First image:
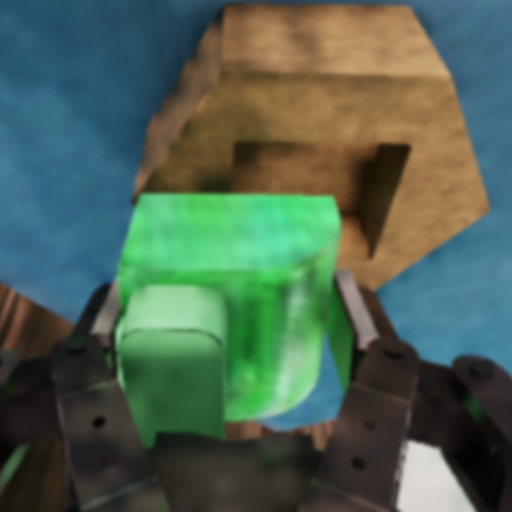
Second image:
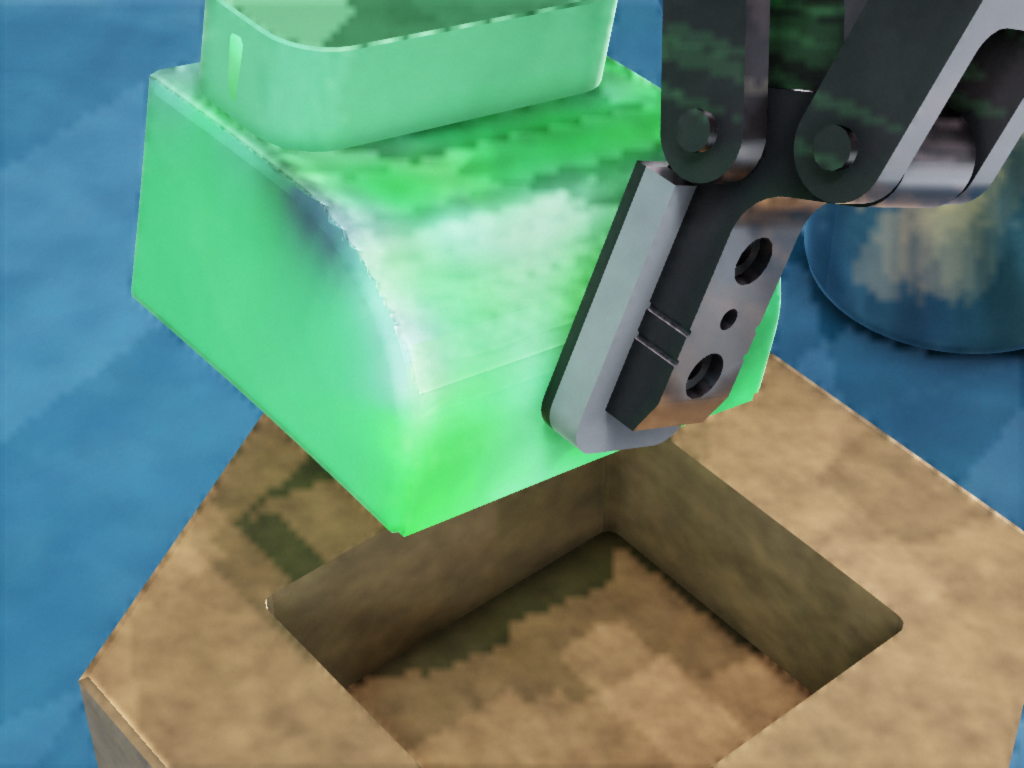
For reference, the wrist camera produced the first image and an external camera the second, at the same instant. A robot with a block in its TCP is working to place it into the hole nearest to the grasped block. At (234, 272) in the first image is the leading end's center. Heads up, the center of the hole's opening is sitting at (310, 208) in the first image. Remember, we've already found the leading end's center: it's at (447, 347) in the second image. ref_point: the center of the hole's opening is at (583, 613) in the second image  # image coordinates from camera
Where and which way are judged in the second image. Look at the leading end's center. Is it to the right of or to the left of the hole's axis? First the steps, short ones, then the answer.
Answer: Leading end at (447, 347), hole at (583, 613)
Gap along the axis ≈ 30.4 mm
Pushed straight in, it lands at (452, 500)
Its miss has a component of 130.2 px left
Scale that way ≈ 6.79 px/mm
Offset = 130.2 / 6.79 = 19.2 mm
Answer: Left

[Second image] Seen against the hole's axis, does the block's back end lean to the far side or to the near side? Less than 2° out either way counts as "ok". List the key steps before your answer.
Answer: If it were straight, the block would be seen about 49° from end-on
It's seen about 58° from end-on
Its back end leans 58 - 49 = 9° to the far side, so its leading end points to the near side
Answer: Far side

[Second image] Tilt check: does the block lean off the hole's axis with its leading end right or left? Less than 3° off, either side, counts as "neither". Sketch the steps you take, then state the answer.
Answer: Leading end at (447, 347)
30 mm back along its center line: (479, 160)
If it were straight, that would be at (442, 174)
The difference has a component of 36.5 px right
At about 7.56 px/mm, that's 36.5 / 7.56 = 4.8 mm
Its back end leans asin(4.8 / 30) = 9° that way, so its leading end points left
Answer: Left

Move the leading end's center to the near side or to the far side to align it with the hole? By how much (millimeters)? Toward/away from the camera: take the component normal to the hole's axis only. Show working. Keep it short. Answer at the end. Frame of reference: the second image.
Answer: The second image: leading end at (447, 347), hole at (583, 613)
The first image: leading end at (234, 272), hole at (310, 208)
Let g be the gap along the axis, d the offset away from the second image's camera, and s the offset to the right in the second image
s ≈ -19.2 mm
In the second image it looks 36.6 mm out along the axis: 0.67 g + 0.74 d + 0.04 s = 36.6
In the first image it looks 18.6 mm out along the axis: 0.75 g - 0.52 d - 0.4 s = 18.6
Solving: g = 30.5 mm, d = 22.9 mm
Answer: Near side, 22.9 mm
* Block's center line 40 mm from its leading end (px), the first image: (234, 373)
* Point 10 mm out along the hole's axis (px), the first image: (313, 227)
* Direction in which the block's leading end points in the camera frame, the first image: [0.02, -0.50, 0.87]
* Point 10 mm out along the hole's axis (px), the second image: (584, 565)
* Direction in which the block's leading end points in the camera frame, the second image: [-0.16, 0.82, 0.55]
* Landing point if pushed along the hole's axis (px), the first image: (235, 207)
